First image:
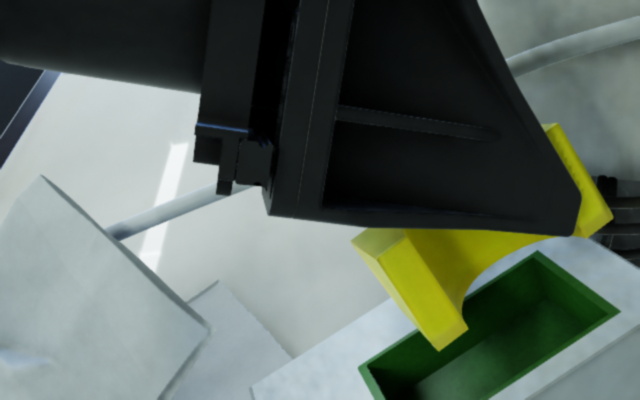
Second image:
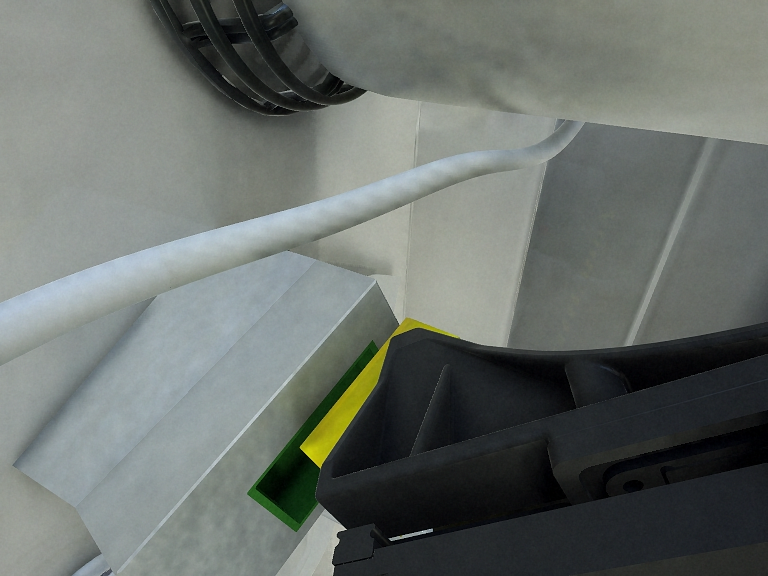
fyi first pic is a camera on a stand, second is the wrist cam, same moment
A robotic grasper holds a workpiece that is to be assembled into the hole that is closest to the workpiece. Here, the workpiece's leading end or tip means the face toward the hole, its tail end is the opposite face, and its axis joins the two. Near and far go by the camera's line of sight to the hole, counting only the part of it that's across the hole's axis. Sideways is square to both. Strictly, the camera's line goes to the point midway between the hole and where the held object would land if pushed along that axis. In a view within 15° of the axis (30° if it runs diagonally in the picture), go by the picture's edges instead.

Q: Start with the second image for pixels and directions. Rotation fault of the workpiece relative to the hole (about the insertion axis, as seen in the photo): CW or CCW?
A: CCW

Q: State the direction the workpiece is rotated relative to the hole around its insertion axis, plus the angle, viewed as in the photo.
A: counterclockwise, 2.4°

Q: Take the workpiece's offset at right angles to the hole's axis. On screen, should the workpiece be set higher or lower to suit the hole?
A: lower

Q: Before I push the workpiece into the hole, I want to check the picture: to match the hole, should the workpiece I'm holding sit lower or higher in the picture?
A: lower

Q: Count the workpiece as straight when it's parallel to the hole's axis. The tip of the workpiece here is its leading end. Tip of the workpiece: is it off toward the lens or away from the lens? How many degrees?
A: Away from the lens, 15.1°
